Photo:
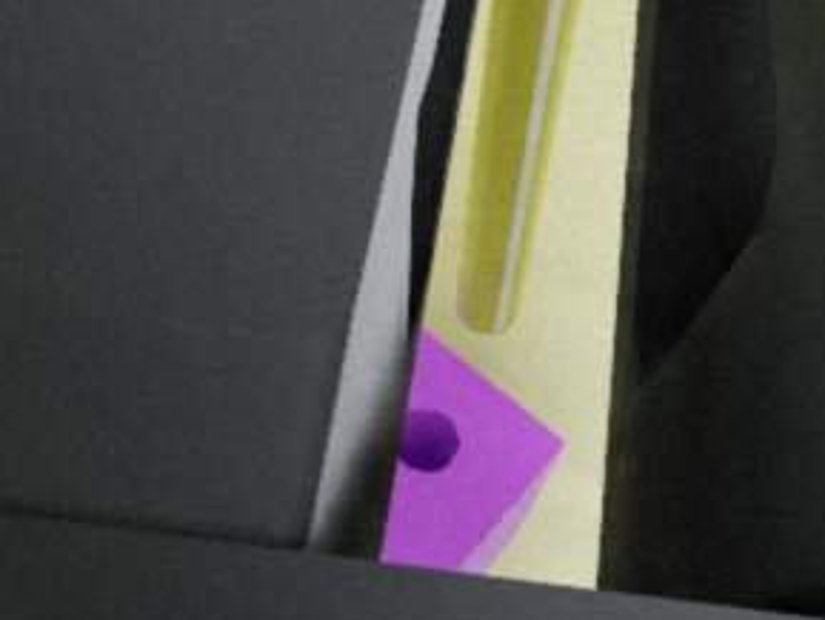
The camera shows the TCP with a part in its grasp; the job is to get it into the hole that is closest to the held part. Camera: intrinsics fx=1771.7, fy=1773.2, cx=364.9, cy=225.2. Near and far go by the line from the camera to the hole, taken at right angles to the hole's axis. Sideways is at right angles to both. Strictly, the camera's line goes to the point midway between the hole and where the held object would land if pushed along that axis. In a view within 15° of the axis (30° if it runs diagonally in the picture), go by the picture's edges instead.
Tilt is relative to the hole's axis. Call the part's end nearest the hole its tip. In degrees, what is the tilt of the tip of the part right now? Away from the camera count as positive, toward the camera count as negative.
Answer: +5°
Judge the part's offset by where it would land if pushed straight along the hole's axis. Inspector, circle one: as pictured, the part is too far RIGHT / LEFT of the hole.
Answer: Right
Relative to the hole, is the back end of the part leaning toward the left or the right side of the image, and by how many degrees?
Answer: Toward the left side, 6 degrees
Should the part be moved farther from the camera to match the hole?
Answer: No
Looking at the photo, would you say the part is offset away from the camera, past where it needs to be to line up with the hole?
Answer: Yes
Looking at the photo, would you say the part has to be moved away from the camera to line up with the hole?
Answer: No
